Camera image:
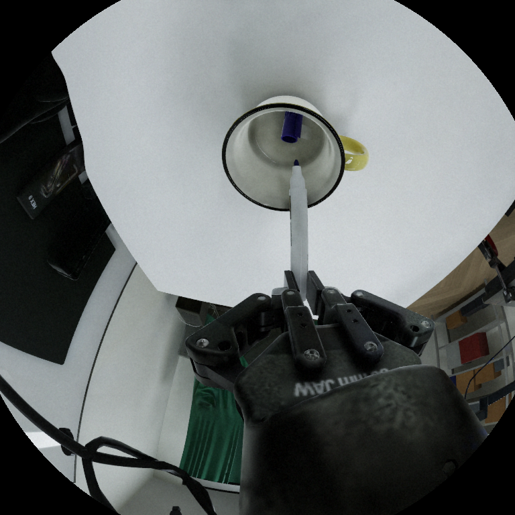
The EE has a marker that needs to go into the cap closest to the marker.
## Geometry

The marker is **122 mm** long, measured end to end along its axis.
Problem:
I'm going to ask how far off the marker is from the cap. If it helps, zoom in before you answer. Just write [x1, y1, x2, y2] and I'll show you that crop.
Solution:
[260, 90, 360, 190]
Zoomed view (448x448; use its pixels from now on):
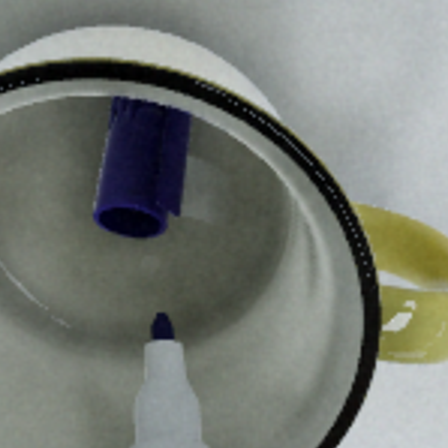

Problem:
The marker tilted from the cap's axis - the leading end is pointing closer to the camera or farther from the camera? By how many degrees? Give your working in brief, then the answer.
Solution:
Leading end at (161, 312)
20 mm back along its center line: (166, 406)
If it were straight, that would be at (146, 406)
The difference has a component of 1.3 px closer to the camera
At about 1.46 px/mm, that's 1.3 / 1.46 = 0.9 mm
Its tail end leans asin(0.9 / 20) = 3° that way, so its leading end points farther from the camera
=> Farther, 3°

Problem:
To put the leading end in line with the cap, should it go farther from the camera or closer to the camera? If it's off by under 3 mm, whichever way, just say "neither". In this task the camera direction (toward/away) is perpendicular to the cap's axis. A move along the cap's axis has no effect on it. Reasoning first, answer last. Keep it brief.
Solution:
Leading end at (161, 312), cap at (129, 222)
Gap along the axis ≈ 21.9 mm
Pushed straight in, it lands at (175, 218)
Its miss has a component of 12.0 px closer to the camera
Scale that way ≈ 2.17 px/mm
Offset = 12.0 / 2.17 = 5.5 mm
=> Farther

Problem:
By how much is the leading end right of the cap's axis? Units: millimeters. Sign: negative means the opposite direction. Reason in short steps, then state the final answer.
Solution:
Leading end at (161, 312), cap at (129, 222)
Gap along the axis ≈ 21.9 mm
Pushed straight in, it lands at (175, 218)
Its miss has a component of 44.0 px right
Scale that way ≈ 4.93 px/mm
Offset = 44.0 / 4.93 = 8.9 mm
=> 8.9

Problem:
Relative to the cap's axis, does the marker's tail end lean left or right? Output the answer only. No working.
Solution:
Right
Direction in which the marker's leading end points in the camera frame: [-0.01, -1.00, -0.06]
